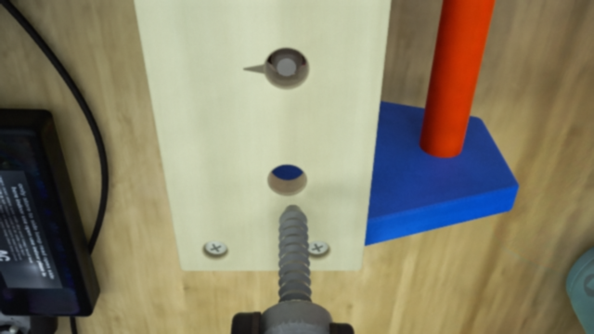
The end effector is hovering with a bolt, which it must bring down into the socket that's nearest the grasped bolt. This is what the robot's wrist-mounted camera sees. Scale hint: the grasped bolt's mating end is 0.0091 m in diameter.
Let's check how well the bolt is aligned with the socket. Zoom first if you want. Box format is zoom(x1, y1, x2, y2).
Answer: zoom(230, 130, 390, 290)
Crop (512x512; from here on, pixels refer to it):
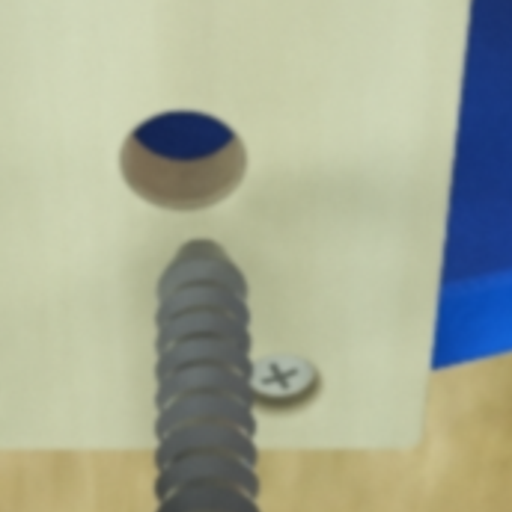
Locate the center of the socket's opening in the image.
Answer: (183, 162)
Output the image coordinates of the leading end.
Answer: (201, 258)
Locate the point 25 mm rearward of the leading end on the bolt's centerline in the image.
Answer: (206, 454)
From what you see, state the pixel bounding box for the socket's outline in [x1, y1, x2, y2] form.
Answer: [124, 114, 241, 207]
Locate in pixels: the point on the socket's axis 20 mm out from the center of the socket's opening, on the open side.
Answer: (181, 289)
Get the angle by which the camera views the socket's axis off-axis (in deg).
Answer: 37°
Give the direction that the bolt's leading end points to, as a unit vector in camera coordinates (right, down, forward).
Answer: [-0.02, -0.64, 0.77]
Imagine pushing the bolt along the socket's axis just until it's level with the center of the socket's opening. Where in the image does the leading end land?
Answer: (201, 196)
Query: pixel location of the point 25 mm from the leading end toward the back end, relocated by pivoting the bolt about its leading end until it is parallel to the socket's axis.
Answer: (201, 441)
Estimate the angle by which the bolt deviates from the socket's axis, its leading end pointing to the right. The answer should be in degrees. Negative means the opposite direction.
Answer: -1
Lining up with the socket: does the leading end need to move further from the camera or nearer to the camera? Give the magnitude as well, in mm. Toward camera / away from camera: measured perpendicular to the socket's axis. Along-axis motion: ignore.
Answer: nearer, 4.5 mm
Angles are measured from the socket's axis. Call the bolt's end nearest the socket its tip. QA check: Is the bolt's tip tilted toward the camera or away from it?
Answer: The tip is tilted 4° toward the camera.
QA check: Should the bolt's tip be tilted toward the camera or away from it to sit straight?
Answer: The tip should be tilted 4° away from the camera.
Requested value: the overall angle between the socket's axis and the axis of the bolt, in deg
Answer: 4°
